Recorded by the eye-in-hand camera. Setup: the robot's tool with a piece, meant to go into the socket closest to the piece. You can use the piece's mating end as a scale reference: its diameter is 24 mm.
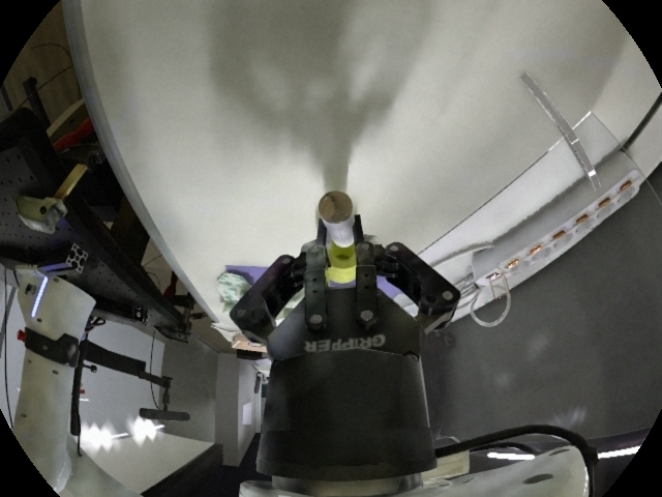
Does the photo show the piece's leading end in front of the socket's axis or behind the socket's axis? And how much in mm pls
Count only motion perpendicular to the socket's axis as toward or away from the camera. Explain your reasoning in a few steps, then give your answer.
Leading end at (344, 237), socket at (343, 249)
Gap along the axis ≈ 22.6 mm
Pushed straight in, it lands at (343, 249)
Its miss has a component of 0.2 px away from the viewer
Scale that way ≈ 0.83 px/mm
Offset = 0.2 / 0.83 = 0.2 mm
Answer: 0.2 mm behind
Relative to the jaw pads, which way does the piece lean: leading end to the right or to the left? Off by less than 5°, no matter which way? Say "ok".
ok
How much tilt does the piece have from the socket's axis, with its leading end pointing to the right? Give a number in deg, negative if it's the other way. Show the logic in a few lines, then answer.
Leading end at (344, 237)
50 mm back along its center line: (339, 218)
If it were straight, that would be at (346, 201)
The difference has a component of 6.0 px to the left
At about 1.28 px/mm, that's 6.0 / 1.28 = 4.7 mm
Its back end leans asin(4.7 / 50) = 5° that way, so its leading end points to the right
Answer: 5
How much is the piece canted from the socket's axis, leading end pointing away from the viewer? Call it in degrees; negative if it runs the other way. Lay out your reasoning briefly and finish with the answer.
Leading end at (344, 237)
50 mm back along its center line: (339, 218)
If it were straight, that would be at (346, 201)
The difference has a component of 15.0 px toward the viewer
At about 0.97 px/mm, that's 15.0 / 0.97 = 15.5 mm
Its back end leans asin(15.5 / 50) = 18° that way, so its leading end points away from the viewer
Answer: 18
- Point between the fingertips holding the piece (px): (340, 225)
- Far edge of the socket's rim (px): (343, 239)
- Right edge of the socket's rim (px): (355, 250)
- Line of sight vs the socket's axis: 31°
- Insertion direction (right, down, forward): [0.01, 0.52, 0.85]
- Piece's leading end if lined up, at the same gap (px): (343, 237)
